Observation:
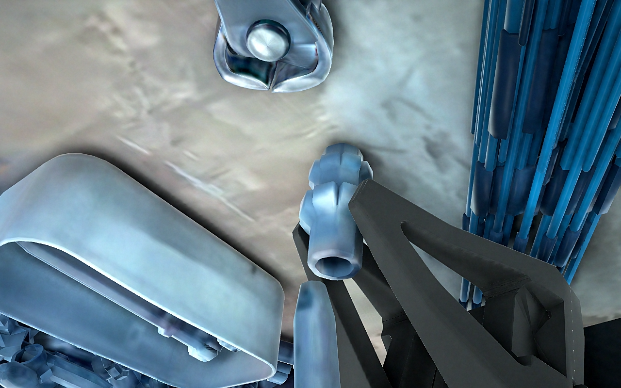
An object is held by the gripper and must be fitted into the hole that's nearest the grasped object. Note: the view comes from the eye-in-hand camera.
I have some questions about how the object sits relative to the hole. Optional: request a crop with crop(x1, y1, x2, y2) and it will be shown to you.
crop(220, 128, 480, 388)
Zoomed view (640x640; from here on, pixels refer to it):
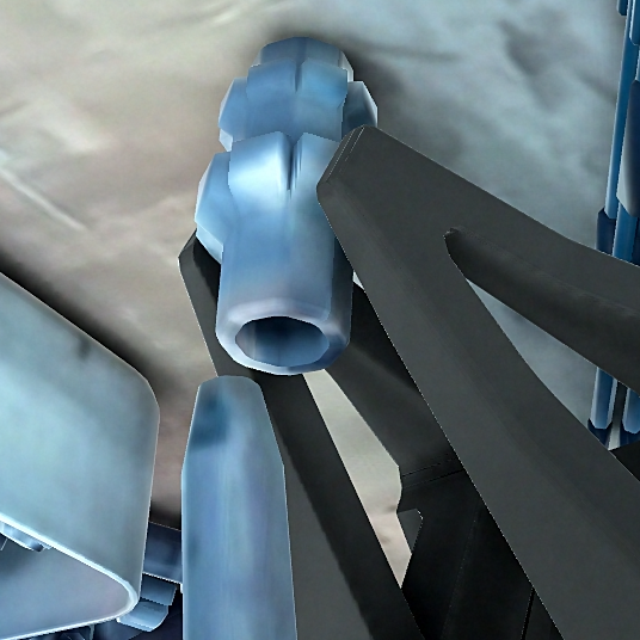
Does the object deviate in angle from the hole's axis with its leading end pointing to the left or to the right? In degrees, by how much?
left, 7°
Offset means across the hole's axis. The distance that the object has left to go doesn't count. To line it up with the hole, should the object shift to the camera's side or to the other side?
the other side
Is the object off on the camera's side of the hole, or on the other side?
the camera's side
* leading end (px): [228, 391]
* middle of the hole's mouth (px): [282, 341]
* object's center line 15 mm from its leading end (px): [235, 527]
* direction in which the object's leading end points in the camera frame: [-0.04, -0.77, 0.64]
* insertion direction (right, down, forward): [0.08, -0.76, 0.64]
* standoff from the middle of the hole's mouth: 9.4 mm
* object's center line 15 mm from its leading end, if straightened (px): [216, 526]
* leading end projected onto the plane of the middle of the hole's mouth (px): [235, 316]
